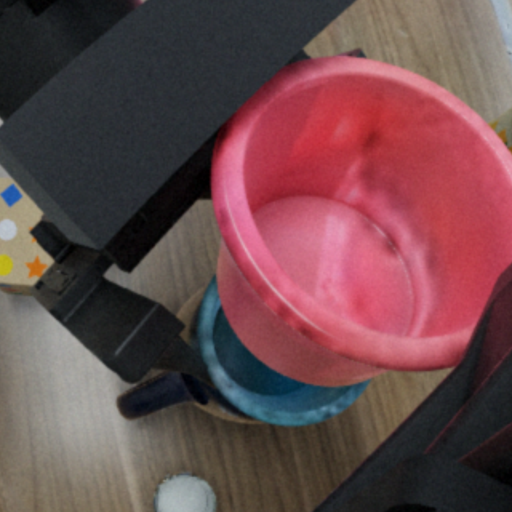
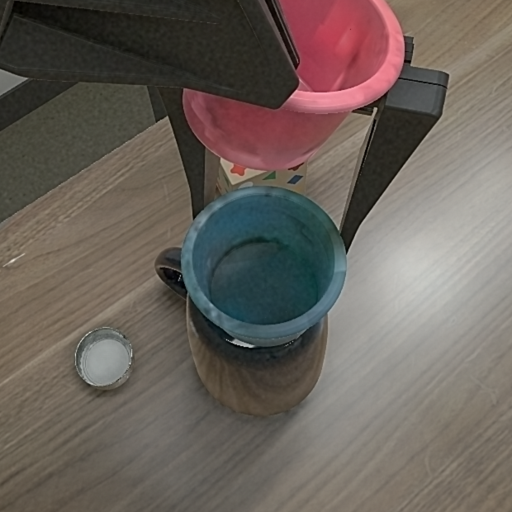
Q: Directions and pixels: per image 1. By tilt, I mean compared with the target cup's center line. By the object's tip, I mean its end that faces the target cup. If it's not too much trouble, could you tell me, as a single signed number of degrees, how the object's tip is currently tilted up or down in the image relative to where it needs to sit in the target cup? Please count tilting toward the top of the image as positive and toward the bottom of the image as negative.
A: -17°
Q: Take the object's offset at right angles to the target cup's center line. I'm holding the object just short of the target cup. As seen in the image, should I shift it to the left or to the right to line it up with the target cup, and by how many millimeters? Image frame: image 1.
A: To the right, 16.0 mm
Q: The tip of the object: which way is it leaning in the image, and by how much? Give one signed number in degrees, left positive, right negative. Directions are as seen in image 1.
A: 3°
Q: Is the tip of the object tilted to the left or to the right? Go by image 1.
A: The tip is tilted to the left.
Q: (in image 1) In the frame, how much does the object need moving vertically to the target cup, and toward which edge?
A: 5.3 mm, toward the bottom edge
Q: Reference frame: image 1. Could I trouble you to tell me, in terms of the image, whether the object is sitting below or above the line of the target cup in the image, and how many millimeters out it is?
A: Above, 5.3 mm
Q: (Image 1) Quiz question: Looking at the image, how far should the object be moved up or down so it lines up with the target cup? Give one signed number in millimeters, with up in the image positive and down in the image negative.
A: -5.3 mm
